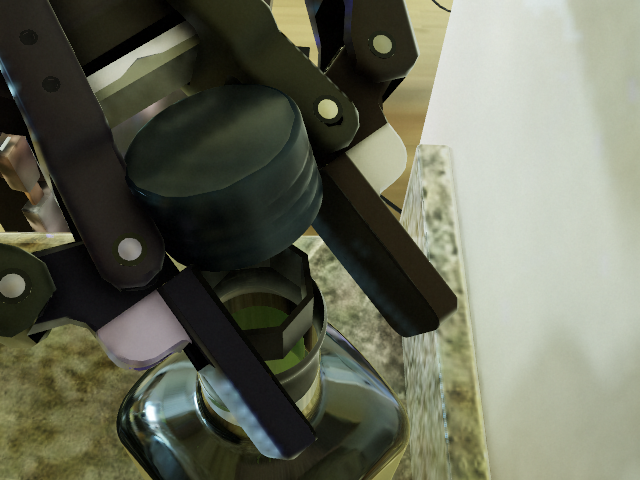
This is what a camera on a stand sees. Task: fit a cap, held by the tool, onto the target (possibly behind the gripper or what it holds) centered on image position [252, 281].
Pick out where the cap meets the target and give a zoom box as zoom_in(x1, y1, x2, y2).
zoom_in(90, 60, 440, 410)
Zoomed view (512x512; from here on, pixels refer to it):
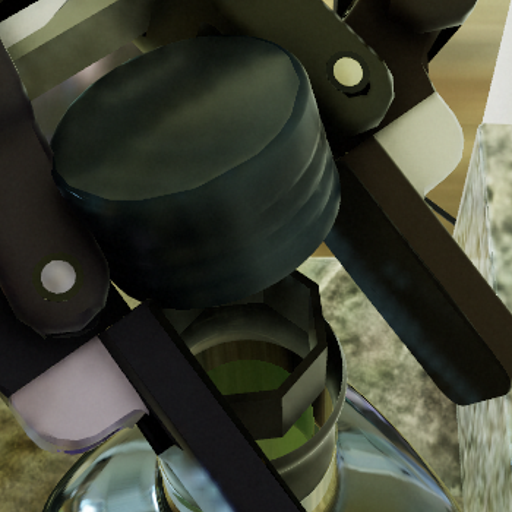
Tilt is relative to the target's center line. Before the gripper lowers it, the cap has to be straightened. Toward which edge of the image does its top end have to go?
Right
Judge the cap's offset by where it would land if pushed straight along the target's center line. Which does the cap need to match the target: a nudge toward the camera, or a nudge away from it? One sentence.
It needs a nudge toward the camera.
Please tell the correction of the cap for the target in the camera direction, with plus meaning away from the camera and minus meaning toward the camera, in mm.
-3.4 mm
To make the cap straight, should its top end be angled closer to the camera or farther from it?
It should be angled closer to the camera.
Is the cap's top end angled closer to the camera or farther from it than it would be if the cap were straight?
It's angled farther from the camera.
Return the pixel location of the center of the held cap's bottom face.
(220, 216)
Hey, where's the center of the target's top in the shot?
(237, 323)
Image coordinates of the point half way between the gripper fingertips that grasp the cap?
(403, 473)
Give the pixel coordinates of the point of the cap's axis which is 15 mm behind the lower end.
(181, 126)
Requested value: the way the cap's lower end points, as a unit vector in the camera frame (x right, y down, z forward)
[0.24, 0.69, 0.68]
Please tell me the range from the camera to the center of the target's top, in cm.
15.9 cm
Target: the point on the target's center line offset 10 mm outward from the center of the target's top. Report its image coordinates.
(234, 288)
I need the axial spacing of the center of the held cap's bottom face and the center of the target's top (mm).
22.8 mm
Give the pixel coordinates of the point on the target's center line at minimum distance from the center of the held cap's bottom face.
(230, 237)
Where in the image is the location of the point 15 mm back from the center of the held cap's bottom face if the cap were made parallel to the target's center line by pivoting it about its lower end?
(213, 144)
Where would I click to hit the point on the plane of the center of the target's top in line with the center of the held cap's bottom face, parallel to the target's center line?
(228, 304)
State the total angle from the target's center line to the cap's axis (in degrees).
21°
